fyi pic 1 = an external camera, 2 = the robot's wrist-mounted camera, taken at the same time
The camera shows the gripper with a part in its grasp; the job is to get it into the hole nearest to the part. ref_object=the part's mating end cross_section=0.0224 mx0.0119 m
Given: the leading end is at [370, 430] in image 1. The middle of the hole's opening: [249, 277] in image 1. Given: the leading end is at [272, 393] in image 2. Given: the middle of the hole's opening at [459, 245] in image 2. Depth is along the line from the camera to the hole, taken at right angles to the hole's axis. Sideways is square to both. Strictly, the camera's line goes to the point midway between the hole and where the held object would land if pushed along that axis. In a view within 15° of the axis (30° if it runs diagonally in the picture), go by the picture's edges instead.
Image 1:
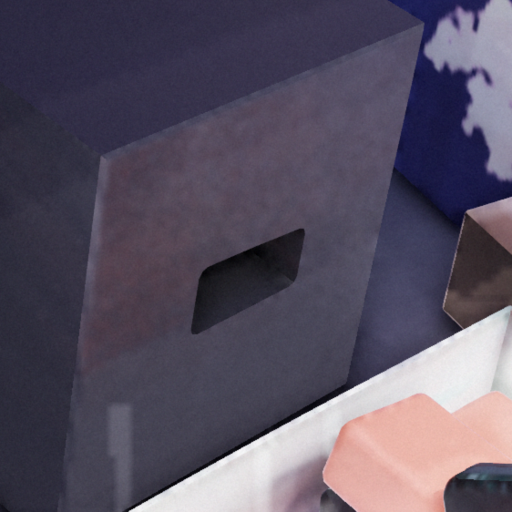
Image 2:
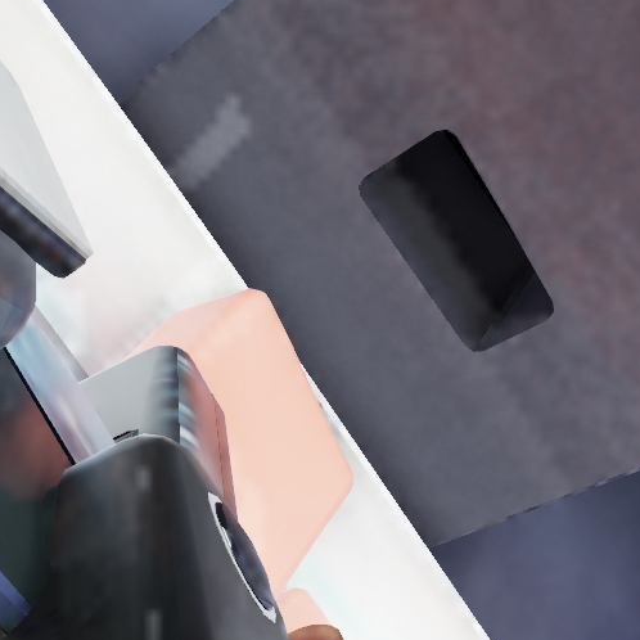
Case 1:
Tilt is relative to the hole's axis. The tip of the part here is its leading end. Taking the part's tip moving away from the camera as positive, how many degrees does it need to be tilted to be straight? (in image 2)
4°

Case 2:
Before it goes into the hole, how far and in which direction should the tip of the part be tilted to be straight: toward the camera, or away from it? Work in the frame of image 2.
4° away from the camera

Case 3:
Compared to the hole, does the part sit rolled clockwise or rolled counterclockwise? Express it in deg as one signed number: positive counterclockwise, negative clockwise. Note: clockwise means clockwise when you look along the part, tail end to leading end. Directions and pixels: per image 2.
-11

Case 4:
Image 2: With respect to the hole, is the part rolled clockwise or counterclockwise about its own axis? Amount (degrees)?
Clockwise, 11 deg

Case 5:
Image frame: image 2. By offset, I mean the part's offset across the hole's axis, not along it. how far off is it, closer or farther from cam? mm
farther, 7.4 mm
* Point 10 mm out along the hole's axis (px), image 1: [293, 310]
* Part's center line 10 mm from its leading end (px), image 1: [419, 468]
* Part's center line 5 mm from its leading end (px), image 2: [248, 422]
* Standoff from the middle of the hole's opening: 30.9 mm
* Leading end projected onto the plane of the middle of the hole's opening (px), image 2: [388, 262]
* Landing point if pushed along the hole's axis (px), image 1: [231, 324]
